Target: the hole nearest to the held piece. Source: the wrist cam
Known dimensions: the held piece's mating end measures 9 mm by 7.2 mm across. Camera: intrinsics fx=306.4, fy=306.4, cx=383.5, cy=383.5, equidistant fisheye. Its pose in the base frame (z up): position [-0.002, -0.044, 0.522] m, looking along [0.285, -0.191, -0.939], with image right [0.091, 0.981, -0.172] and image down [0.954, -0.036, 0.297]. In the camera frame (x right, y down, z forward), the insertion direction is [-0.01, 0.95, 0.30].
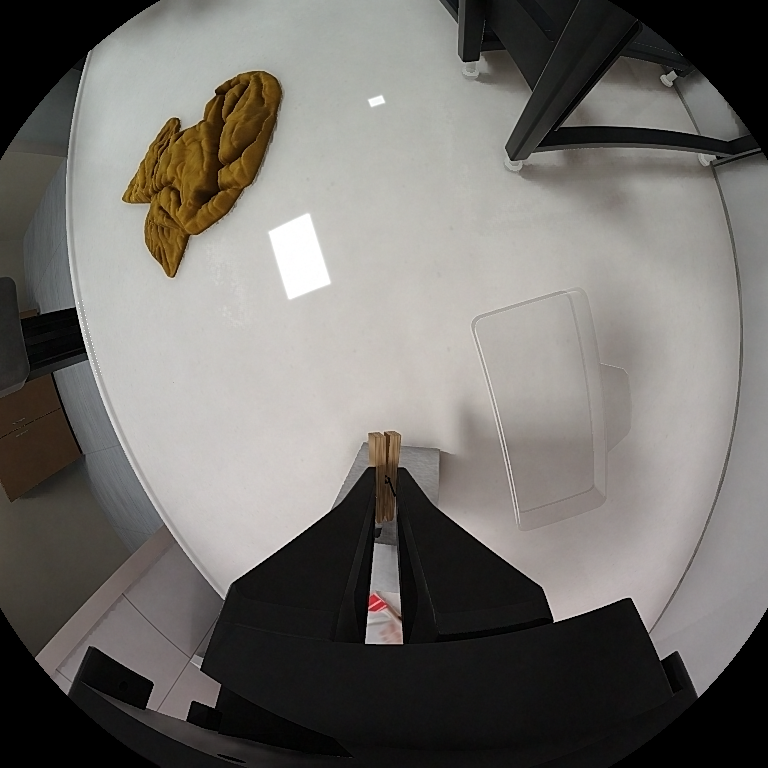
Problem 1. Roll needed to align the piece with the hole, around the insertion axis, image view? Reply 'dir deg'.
cw 32.3

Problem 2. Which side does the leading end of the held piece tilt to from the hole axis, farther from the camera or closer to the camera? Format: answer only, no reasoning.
closer

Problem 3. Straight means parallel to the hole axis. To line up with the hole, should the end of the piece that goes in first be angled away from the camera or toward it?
away

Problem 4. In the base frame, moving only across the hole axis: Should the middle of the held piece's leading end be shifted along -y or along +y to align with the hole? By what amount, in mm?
-y, 4.9 mm

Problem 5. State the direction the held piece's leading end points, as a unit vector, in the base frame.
[0.98, -0.09, 0.20]

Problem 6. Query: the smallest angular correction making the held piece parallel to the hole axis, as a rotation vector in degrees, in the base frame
[1, 11, -1]

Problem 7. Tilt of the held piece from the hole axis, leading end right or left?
left

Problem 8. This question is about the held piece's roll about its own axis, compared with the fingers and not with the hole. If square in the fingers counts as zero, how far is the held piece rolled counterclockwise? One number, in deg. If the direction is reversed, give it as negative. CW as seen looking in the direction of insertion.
23.4

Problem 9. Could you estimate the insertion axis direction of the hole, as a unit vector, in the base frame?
[0.99, -0.11, 0.00]

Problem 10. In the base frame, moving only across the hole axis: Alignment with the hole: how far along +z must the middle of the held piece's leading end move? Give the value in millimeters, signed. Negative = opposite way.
1.1

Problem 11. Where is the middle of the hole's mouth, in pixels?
(369, 529)

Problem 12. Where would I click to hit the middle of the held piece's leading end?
(381, 518)

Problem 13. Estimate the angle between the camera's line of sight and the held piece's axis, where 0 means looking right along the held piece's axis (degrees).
58.6°

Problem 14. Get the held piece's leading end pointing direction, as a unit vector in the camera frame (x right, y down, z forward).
[-0.04, 0.99, 0.11]

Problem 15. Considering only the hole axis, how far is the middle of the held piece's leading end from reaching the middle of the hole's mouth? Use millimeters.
6.6 mm

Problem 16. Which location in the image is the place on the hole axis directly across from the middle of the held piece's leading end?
(369, 518)

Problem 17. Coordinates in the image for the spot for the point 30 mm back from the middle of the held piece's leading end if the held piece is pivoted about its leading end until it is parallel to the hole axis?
(382, 457)

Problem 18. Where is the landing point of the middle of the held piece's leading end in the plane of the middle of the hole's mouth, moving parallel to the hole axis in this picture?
(381, 529)
